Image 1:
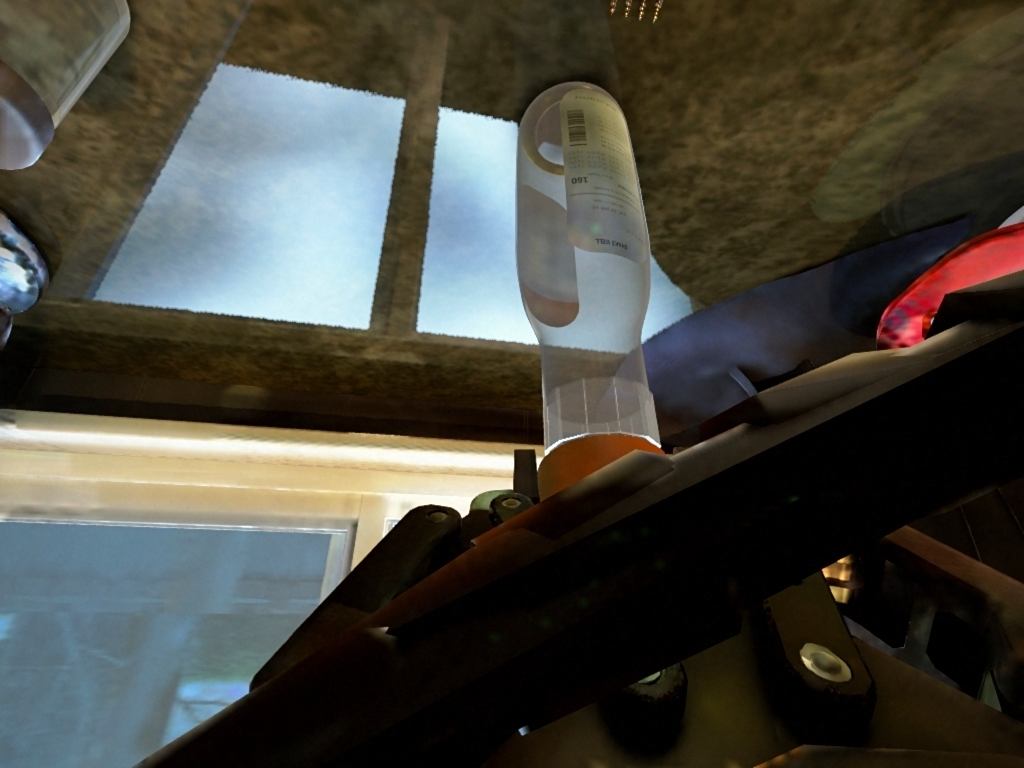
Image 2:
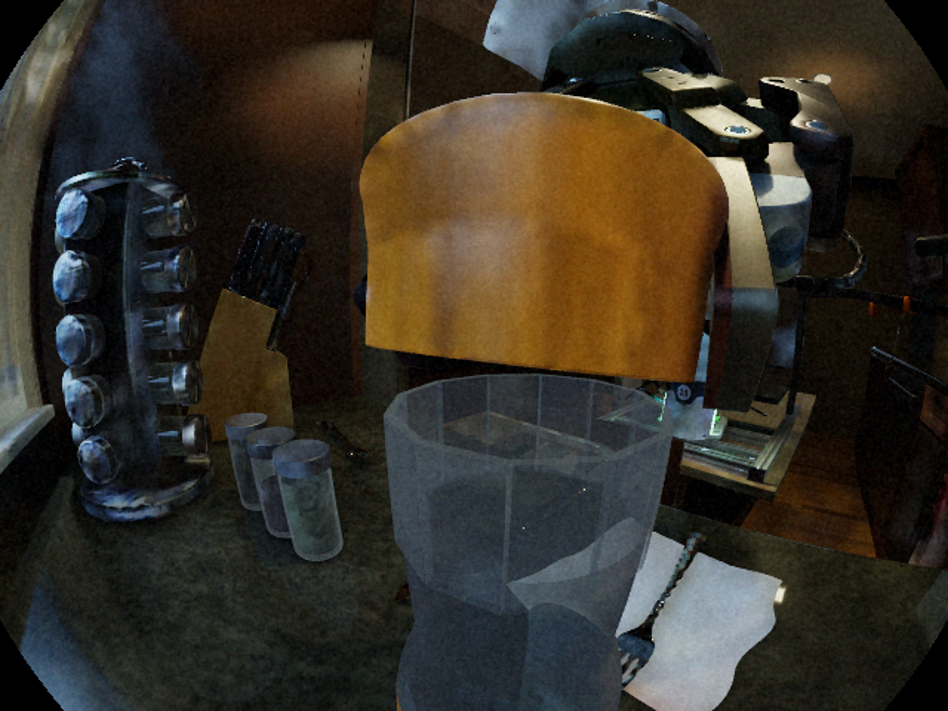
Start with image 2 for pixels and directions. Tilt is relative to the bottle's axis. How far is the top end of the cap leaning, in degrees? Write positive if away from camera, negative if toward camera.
+9°
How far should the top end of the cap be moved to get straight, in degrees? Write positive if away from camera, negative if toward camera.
-9°
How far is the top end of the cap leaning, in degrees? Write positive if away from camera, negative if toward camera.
+9°
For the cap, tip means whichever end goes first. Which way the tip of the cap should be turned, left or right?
It should be turned to the right.
